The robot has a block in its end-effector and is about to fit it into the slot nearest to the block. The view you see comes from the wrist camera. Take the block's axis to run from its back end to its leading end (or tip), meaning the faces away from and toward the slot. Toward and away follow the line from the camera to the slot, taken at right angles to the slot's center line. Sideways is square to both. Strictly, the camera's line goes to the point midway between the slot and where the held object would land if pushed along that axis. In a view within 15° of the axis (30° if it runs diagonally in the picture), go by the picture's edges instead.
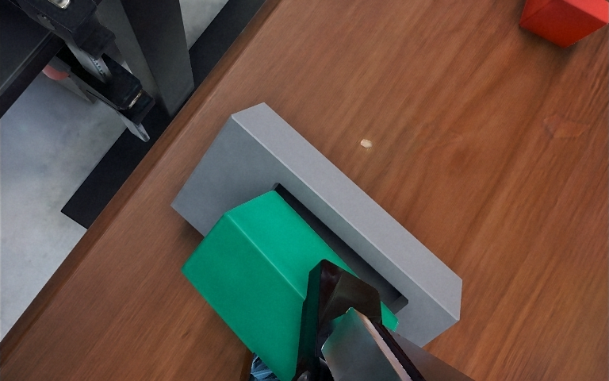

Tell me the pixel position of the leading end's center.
[310, 277]
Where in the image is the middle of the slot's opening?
[317, 266]
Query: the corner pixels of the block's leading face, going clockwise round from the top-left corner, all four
[274, 187], [402, 320], [346, 365], [230, 239]
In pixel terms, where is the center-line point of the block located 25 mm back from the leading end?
[274, 311]
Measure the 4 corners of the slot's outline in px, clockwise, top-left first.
[276, 180], [410, 301], [355, 346], [232, 234]
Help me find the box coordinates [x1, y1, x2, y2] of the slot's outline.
[232, 180, 410, 346]
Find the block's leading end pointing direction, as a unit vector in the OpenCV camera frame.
[0.43, -0.22, 0.88]
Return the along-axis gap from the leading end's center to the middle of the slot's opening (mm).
7.4 mm
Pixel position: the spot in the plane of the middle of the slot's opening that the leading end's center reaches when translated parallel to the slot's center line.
[317, 267]
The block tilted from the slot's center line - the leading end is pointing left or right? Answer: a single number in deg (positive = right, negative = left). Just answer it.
7.4
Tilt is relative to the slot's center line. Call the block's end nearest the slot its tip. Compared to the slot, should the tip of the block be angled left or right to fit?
Left.
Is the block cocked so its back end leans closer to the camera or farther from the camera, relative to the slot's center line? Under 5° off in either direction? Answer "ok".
ok
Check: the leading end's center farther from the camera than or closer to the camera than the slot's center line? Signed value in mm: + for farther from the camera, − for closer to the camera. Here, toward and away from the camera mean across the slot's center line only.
0.2
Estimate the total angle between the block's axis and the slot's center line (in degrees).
7.8°
